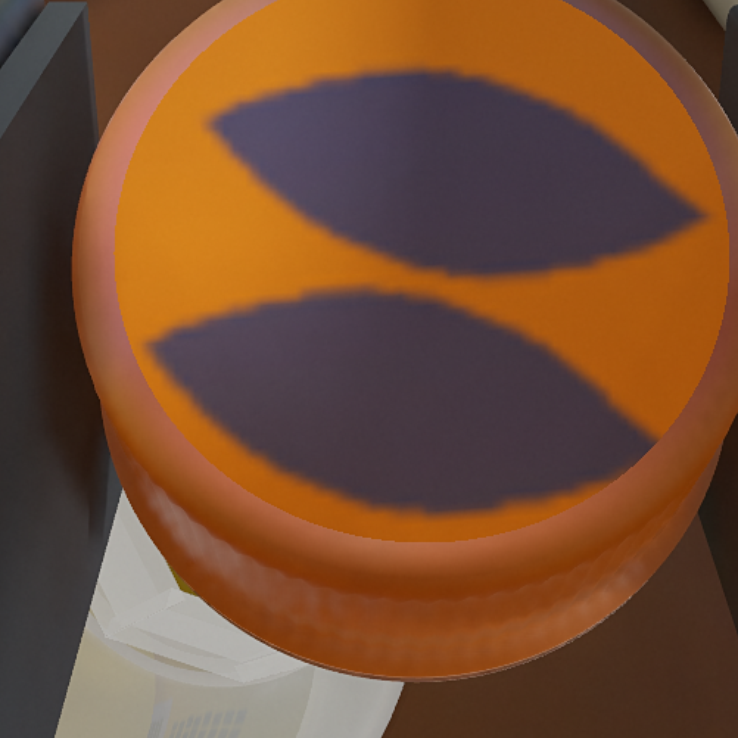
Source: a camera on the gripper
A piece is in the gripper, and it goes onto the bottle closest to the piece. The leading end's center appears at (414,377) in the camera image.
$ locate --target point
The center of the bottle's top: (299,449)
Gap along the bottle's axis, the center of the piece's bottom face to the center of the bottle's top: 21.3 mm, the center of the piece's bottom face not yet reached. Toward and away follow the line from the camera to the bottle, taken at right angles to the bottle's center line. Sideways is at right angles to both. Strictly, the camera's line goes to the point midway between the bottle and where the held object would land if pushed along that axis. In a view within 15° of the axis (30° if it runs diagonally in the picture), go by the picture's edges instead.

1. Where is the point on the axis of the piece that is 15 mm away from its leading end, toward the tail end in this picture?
(420,280)

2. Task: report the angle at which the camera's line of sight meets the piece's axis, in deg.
18°

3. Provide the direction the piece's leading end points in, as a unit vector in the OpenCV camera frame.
[-0.02, 0.26, 0.96]

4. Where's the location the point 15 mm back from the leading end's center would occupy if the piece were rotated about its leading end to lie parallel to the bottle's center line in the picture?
(542,301)

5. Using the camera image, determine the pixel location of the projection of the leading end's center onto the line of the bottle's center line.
(430,372)

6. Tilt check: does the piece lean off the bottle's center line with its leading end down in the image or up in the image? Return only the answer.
Down

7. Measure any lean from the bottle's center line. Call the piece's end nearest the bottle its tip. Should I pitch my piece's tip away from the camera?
No.

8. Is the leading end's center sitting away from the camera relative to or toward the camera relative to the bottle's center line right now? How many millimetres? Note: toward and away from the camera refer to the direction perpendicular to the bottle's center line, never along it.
Toward, 1 mm

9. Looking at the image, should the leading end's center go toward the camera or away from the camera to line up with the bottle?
Away
